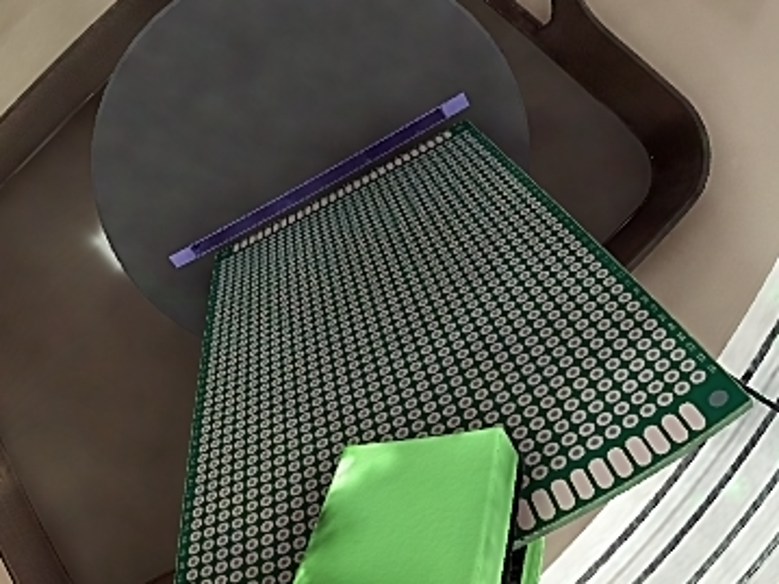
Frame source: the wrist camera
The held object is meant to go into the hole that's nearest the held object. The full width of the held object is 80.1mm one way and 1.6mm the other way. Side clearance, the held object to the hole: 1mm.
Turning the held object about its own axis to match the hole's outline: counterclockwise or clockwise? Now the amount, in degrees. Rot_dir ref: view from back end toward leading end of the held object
Counterclockwise, 1°
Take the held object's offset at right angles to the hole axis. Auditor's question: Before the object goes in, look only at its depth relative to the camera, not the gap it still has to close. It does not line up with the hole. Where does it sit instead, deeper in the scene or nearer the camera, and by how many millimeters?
Deeper in the scene, 2.6 mm
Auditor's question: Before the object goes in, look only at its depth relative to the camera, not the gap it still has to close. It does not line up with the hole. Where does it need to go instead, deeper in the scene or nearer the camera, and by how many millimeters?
Nearer the camera, 2.6 mm
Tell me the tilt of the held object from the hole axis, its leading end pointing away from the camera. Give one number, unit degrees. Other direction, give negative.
+1
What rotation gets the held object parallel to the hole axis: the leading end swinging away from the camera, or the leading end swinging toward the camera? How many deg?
Toward, 1°
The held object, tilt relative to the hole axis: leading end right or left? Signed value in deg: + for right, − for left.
-1
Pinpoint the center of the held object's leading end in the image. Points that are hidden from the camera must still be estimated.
(340,190)
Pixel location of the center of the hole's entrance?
(315,185)
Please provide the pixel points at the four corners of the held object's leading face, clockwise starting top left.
(216,252), (465,119), (467,123), (219,256)
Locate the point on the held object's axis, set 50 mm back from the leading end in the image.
(368,282)
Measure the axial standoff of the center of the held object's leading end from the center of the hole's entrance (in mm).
1.6 mm
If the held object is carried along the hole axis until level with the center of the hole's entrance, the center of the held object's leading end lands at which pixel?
(340,188)
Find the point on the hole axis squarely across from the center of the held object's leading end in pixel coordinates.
(315,187)
